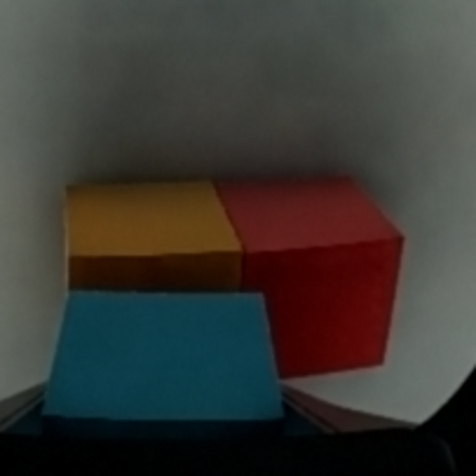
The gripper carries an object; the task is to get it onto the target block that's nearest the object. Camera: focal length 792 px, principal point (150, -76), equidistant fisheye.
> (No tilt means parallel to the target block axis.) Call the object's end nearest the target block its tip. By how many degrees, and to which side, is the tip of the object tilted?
8° to the right
